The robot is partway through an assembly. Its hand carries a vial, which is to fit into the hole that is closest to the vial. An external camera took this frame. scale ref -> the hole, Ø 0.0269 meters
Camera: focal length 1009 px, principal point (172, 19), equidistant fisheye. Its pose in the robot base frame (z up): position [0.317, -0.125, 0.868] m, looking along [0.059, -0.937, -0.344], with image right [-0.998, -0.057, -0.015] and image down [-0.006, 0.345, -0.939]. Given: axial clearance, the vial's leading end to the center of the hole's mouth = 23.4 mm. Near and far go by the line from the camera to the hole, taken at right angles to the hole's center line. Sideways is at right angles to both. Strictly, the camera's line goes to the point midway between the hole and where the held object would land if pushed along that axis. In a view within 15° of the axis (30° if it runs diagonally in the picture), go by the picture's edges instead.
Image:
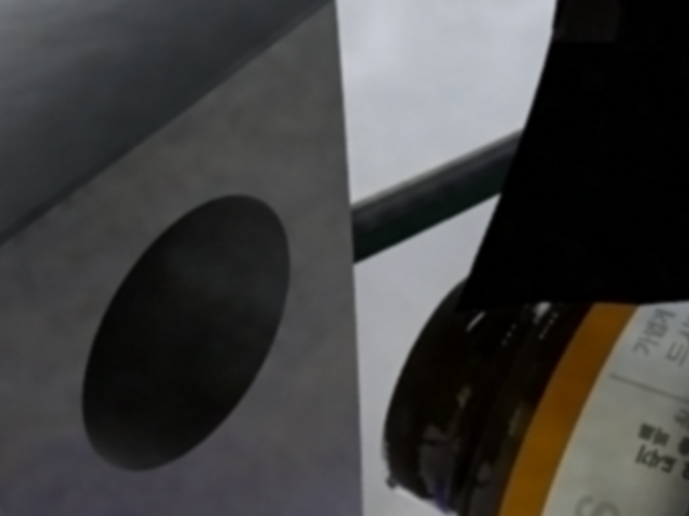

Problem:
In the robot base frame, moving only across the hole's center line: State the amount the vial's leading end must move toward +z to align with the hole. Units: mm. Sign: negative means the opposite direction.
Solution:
-5.7
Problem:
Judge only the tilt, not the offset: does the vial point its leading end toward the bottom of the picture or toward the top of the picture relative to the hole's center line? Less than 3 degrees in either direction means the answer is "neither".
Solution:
neither
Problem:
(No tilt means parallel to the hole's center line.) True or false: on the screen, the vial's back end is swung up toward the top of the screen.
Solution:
True
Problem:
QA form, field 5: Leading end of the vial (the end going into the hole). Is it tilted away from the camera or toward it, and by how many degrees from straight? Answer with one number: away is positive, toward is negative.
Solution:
5°
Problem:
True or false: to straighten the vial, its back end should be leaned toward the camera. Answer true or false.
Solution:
false
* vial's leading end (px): (451, 384)
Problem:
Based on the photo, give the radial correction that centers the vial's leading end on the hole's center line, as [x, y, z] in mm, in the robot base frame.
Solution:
[1.6, 1.9, -5.7]
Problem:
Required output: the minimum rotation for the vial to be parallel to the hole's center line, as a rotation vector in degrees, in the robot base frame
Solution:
[-3, -4, 2]
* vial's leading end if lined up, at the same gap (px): (424, 455)
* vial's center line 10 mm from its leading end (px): (568, 430)
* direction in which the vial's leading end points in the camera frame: [-0.70, -0.16, 0.70]
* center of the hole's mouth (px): (195, 338)
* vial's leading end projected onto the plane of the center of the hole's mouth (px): (215, 273)
